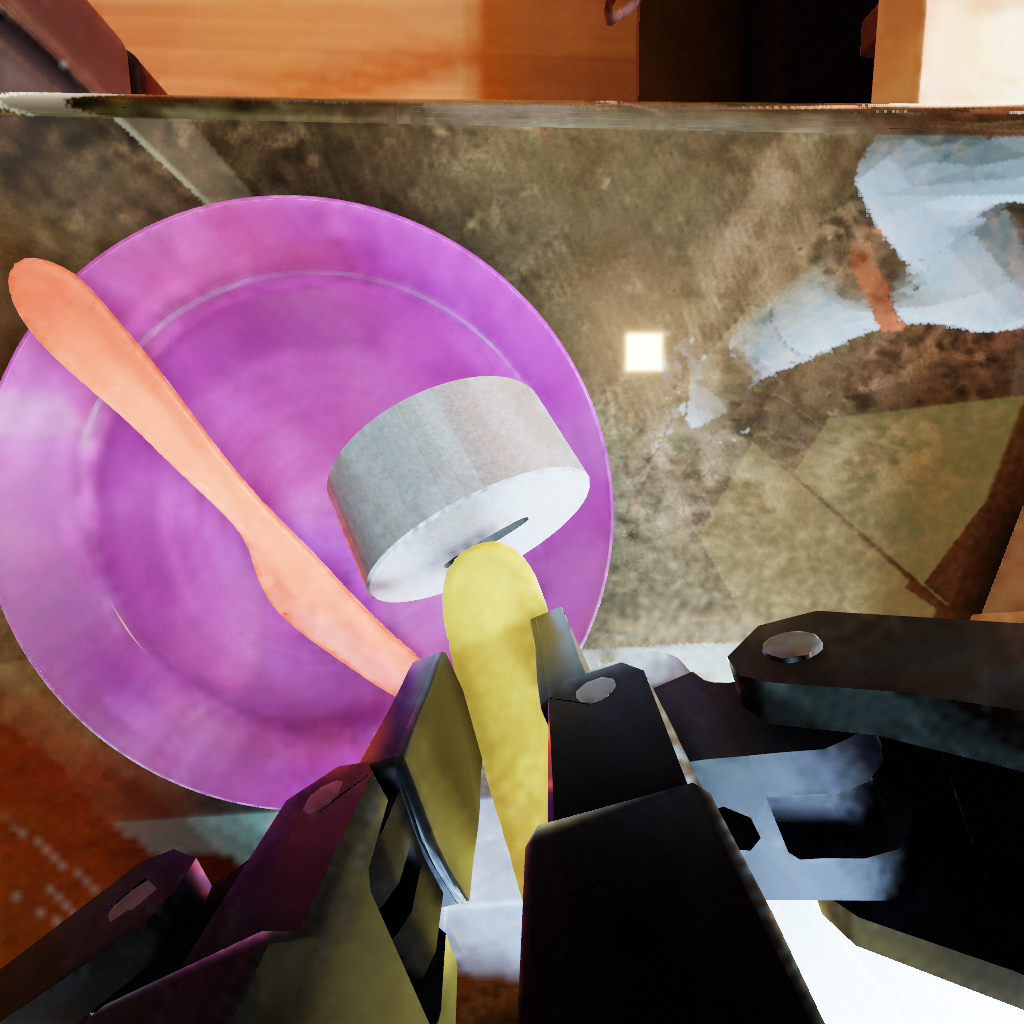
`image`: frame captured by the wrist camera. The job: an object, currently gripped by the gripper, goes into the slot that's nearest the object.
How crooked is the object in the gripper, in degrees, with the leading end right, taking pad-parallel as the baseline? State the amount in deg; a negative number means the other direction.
3

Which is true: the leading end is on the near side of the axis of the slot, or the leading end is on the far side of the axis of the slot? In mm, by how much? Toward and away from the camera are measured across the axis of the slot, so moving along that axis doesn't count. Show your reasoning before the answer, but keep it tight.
Leading end at (475, 545), slot at (485, 543)
Gap along the axis ≈ 1.3 mm
Pushed straight in, it lands at (473, 540)
Its miss has a component of 8.1 px to the near side
Scale that way ≈ 1.33 px/mm
Offset = 8.1 / 1.33 = 6.1 mm
=> 6.1 mm to the near side

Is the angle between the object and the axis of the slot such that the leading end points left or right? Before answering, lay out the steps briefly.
Leading end at (475, 545)
30 mm back along its center line: (514, 680)
If it were straight, that would be at (540, 670)
The difference has a component of 27.5 px left
At about 4.97 px/mm, that's 27.5 / 4.97 = 5.5 mm
Its rear end leans asin(5.5 / 30) = 11° that way, so its leading end points right
=> right

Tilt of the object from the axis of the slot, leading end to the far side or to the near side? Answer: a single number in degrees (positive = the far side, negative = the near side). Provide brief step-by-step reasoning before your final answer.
If it were straight, the object would be seen about 72° from end-on
It's seen about 71° from end-on
Its rear end leans 72 - 71 = 1° to the near side, so its leading end points to the far side
=> 1

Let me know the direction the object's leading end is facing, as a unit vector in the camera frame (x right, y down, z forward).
[-0.29, -0.89, 0.36]

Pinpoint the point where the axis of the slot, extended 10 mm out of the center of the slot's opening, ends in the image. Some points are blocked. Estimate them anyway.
(504, 579)
